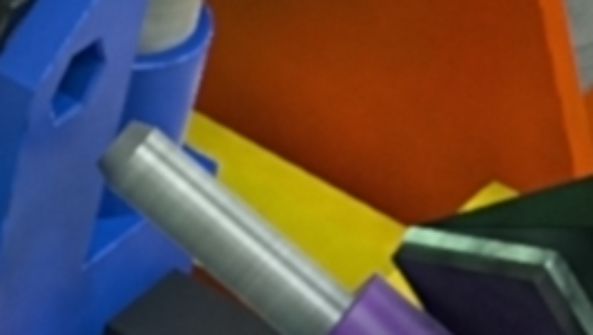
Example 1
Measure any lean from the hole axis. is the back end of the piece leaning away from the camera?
yes

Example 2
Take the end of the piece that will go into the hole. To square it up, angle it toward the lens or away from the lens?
Away from the lens

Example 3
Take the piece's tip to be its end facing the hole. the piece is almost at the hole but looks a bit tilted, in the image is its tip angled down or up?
its tip is angled up.

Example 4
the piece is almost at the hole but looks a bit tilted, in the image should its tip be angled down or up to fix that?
its tip should be angled down.

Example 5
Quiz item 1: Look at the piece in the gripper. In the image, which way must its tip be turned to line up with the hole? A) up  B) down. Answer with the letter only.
B

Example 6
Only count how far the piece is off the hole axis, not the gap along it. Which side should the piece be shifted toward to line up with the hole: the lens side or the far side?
the lens side

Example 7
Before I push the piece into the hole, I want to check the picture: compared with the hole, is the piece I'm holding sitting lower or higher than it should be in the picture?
lower
